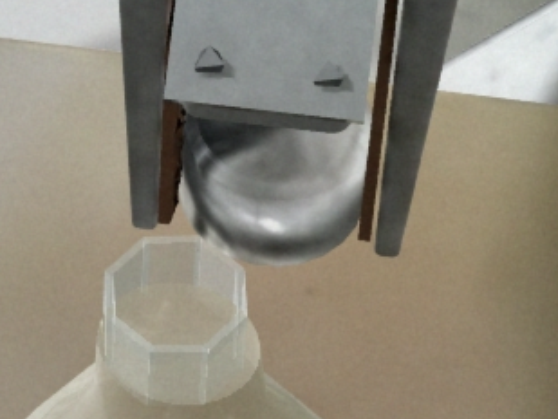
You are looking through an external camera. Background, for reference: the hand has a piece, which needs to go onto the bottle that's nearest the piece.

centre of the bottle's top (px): [175, 292]
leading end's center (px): [272, 189]
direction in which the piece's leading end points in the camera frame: [-0.05, 0.57, 0.82]
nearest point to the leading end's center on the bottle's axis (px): [178, 215]
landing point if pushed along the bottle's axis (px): [266, 267]
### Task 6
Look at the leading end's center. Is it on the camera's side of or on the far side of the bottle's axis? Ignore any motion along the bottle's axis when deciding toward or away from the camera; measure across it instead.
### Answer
far side
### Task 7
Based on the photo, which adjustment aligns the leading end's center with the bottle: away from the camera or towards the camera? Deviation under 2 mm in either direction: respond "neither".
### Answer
towards
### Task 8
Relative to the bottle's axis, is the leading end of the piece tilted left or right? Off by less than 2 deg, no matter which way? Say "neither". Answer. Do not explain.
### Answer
neither
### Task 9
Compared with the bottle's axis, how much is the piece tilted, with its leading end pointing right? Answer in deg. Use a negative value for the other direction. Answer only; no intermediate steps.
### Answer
-1
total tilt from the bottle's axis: 1 deg
